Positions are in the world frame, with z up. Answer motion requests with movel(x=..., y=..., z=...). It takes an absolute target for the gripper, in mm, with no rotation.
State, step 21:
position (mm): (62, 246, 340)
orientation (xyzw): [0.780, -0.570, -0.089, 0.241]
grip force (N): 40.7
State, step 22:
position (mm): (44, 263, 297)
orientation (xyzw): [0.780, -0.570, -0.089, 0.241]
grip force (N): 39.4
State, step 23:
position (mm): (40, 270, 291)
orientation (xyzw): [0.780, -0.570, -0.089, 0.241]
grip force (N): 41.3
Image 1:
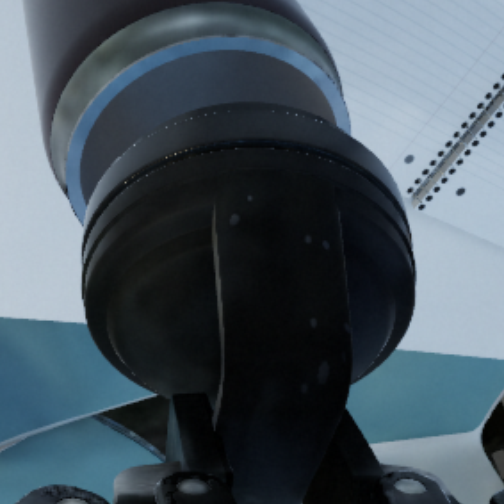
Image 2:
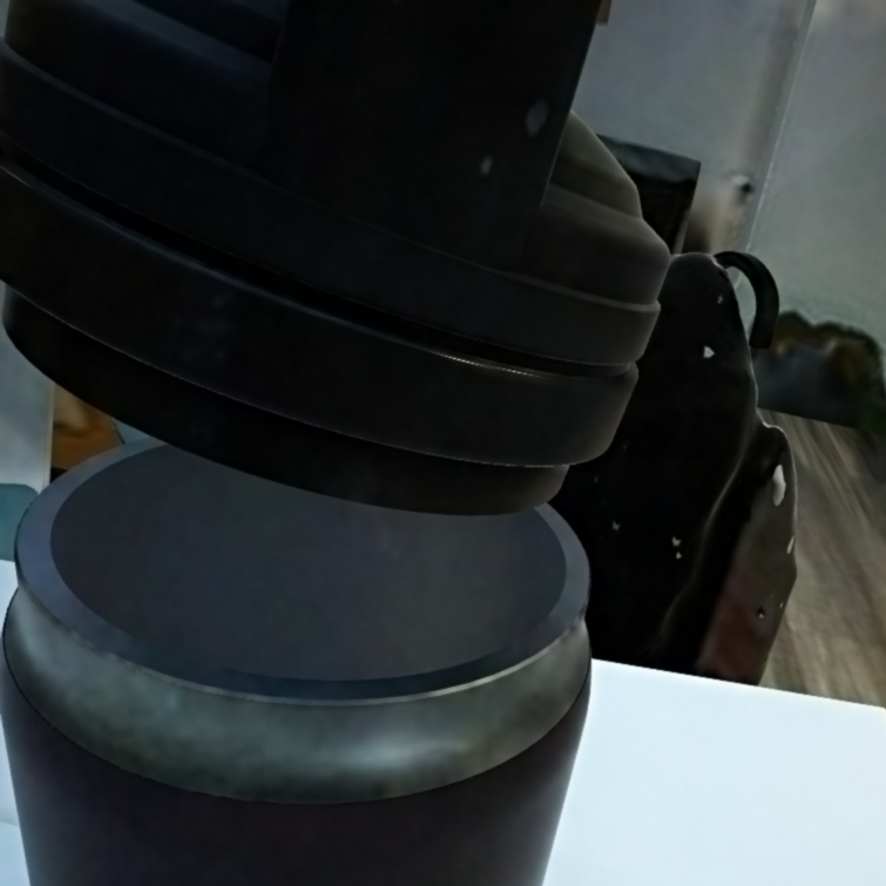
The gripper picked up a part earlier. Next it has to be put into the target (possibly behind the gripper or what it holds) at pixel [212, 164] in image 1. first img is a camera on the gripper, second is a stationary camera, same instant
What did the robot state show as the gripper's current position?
(40, 270, 291)

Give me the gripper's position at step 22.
(44, 263, 297)

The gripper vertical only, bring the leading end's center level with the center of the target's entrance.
movel(x=40, y=270, z=269)
